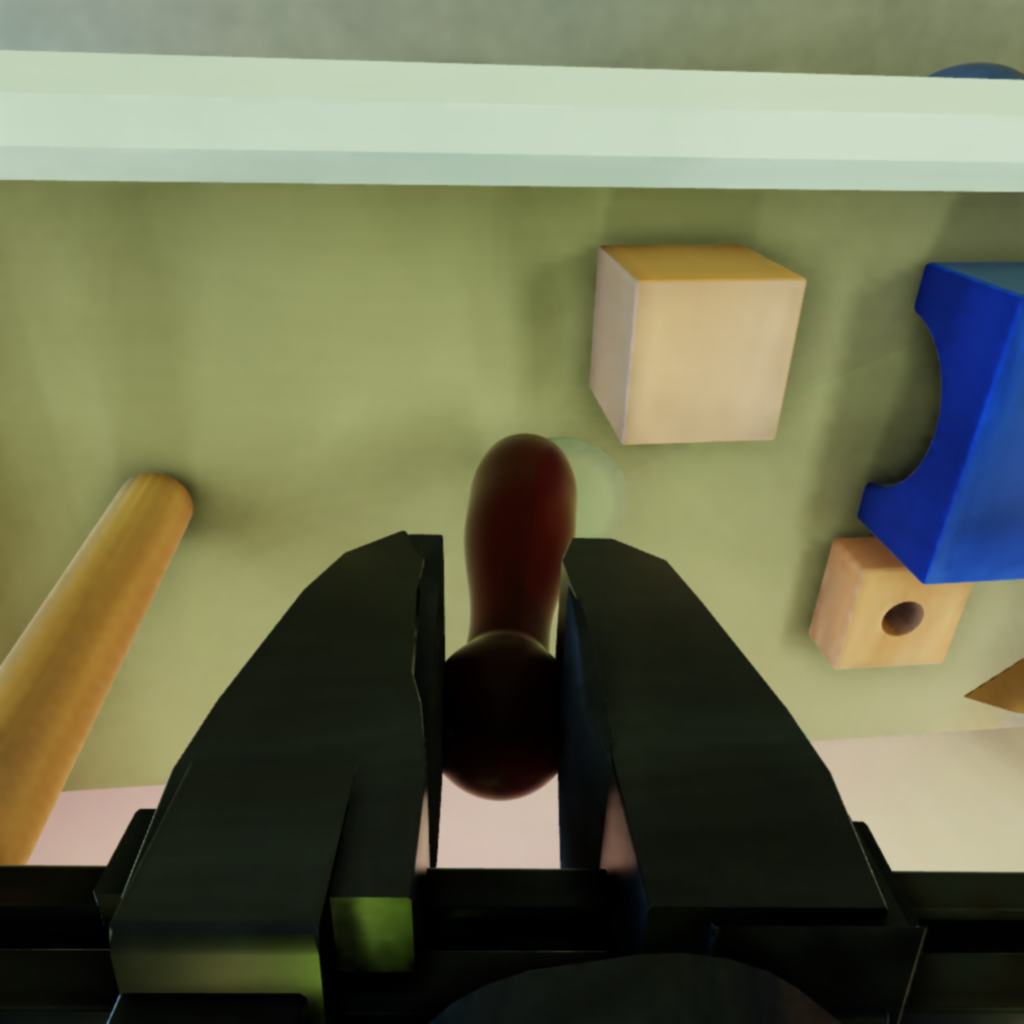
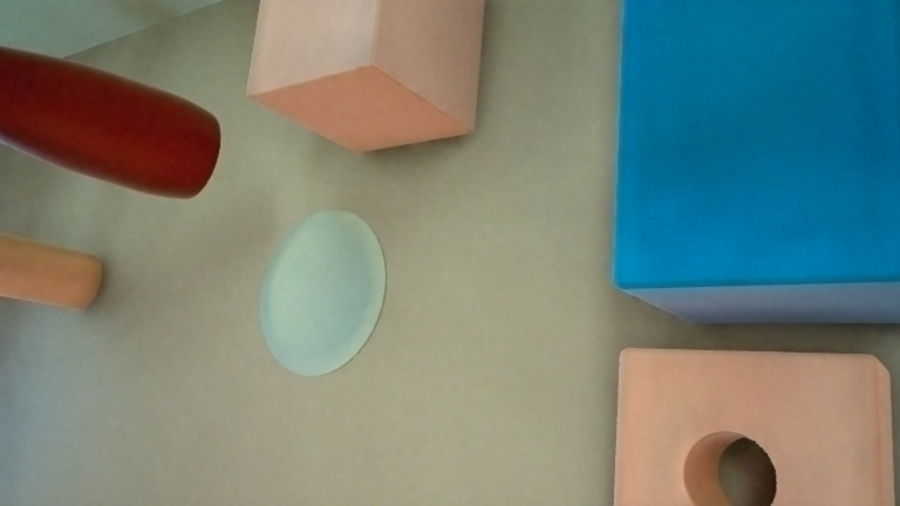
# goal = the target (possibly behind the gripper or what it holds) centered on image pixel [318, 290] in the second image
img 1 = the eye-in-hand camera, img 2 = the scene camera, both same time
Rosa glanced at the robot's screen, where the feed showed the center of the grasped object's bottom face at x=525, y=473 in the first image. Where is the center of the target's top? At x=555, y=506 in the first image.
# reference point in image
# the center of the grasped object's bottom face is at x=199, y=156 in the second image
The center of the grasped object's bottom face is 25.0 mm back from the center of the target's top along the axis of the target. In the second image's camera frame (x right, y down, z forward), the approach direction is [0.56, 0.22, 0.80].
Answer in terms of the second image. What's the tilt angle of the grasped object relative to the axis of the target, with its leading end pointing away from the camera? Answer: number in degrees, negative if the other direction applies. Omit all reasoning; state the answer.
-9

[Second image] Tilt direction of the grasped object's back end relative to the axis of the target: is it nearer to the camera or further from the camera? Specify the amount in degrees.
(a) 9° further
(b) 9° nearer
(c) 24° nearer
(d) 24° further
a

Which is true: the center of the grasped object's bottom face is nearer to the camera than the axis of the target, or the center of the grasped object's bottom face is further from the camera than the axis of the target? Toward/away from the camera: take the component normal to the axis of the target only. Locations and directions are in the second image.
Further

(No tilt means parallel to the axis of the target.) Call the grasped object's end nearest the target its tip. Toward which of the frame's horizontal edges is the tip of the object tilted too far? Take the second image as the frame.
Toward the top edge

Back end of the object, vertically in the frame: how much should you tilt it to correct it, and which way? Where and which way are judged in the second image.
3°, up

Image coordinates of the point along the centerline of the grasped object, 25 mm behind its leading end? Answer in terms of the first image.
x=518, y=544

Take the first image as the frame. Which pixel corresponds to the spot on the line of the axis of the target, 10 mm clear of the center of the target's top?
x=562, y=528

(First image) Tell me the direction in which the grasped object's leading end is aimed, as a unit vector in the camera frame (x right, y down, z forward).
[0.06, -0.49, 0.87]

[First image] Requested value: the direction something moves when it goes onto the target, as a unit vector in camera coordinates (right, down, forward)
[-0.11, -0.49, 0.86]

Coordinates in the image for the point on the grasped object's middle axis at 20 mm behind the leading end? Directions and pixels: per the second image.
x=90, y=121

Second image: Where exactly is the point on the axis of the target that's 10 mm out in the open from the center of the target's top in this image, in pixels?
x=281, y=281

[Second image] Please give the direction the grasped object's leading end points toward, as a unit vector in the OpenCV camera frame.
[0.69, 0.21, 0.69]

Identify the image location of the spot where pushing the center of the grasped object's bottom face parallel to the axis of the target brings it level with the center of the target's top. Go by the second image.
x=295, y=194

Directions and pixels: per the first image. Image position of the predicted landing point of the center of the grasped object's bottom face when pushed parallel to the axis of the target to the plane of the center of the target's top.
x=511, y=421

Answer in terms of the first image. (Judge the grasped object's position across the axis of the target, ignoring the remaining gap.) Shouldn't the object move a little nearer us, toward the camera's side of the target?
No

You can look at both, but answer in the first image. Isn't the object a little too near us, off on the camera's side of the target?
Yes
